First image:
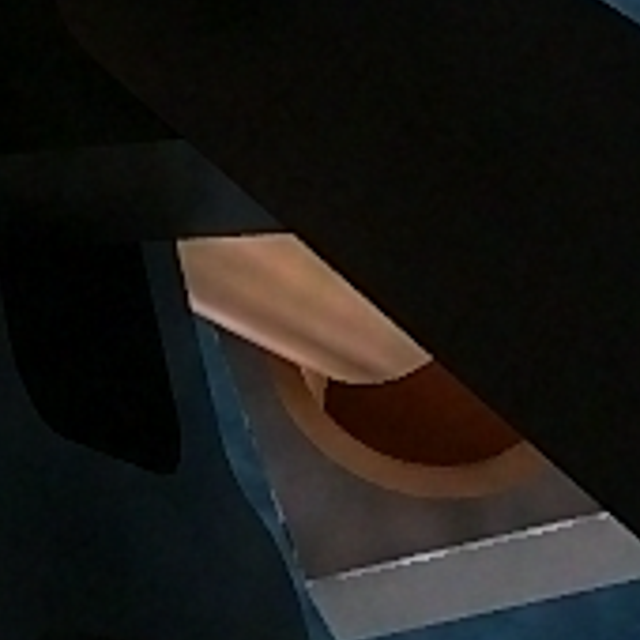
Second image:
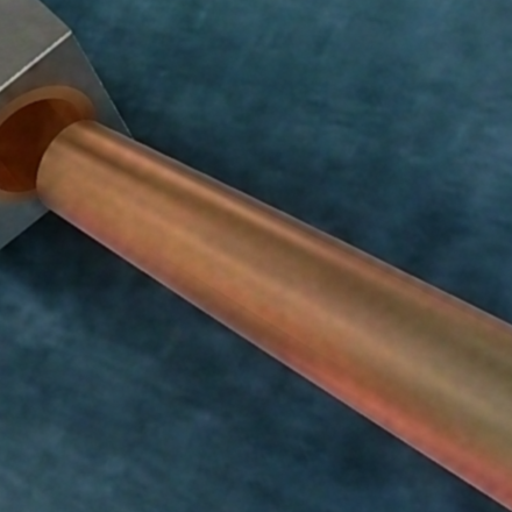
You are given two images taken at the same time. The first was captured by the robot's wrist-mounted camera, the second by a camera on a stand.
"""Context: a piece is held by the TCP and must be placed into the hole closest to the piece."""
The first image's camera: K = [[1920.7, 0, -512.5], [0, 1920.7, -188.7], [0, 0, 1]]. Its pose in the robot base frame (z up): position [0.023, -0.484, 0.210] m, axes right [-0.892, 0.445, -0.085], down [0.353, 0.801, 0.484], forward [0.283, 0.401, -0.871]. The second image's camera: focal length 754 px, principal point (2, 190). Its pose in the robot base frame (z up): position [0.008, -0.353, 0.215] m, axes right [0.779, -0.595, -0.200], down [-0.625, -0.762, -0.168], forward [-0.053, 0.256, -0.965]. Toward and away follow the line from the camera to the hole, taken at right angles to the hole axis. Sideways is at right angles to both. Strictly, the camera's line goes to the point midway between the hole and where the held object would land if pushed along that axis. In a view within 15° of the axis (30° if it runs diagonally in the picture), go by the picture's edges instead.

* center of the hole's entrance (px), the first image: (425, 342)
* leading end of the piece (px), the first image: (359, 279)
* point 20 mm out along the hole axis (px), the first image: (411, 285)
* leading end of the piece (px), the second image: (70, 164)
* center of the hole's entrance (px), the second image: (35, 147)
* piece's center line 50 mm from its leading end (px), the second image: (250, 266)
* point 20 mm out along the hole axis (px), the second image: (79, 199)
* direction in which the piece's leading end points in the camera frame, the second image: [-0.64, -0.42, 0.64]
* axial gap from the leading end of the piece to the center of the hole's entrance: 5.0 mm
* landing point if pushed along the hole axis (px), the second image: (60, 152)
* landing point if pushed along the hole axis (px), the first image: (363, 293)
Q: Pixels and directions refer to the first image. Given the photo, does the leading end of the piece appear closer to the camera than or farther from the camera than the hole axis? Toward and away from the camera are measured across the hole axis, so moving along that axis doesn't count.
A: farther
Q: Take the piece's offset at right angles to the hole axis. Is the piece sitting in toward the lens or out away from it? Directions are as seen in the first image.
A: out
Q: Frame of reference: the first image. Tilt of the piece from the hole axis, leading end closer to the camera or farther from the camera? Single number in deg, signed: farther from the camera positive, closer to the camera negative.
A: 1
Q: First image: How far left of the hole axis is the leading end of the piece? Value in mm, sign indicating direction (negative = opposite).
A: 4.9
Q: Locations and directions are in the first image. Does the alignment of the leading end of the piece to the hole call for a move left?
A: no
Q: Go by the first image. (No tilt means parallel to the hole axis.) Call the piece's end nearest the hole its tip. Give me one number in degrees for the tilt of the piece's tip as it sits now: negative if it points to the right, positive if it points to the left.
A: -16°
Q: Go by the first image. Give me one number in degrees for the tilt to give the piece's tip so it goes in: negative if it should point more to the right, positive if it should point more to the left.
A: +16°
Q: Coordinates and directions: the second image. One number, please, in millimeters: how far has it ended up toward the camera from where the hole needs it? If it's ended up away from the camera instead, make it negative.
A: -7.2 mm
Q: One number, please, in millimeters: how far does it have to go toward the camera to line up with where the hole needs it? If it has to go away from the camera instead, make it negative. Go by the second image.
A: +7.2 mm
